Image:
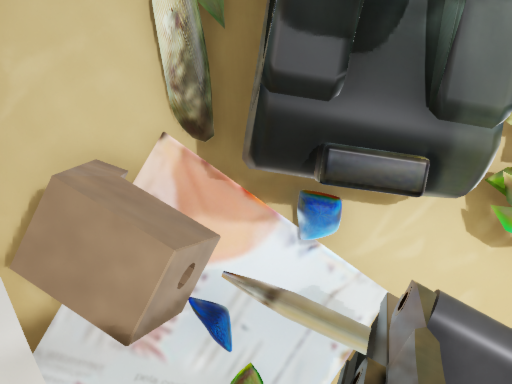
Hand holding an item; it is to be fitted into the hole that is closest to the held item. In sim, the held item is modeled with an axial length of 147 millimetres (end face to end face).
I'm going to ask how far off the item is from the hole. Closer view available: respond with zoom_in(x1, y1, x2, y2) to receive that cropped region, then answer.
zoom_in(140, 200, 320, 380)
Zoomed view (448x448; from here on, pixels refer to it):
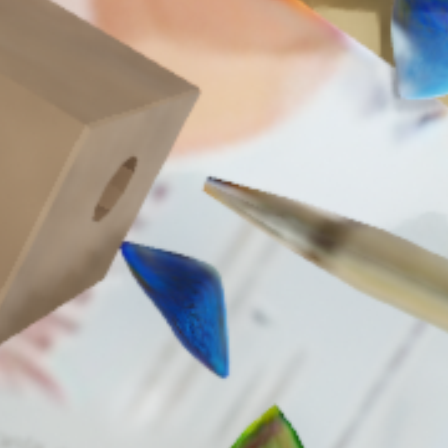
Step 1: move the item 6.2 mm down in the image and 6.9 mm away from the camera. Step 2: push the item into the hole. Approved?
No. That move goes the wrong way. Tilt the item's rear end 6 degrees down in the image and 12 degrees toward the camera, pivoting on its leading end. Move the item 6.2 mm down in the image and 6.9 mm toward the camera. Then slide it straight in.
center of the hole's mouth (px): (115, 188)
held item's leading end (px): (205, 182)
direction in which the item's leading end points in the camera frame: [-0.90, -0.43, -0.02]
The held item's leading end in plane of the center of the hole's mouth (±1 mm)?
no
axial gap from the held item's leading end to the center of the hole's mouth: 7.6 mm
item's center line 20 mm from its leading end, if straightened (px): (344, 267)
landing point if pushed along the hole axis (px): (153, 151)
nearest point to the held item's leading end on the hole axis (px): (168, 222)
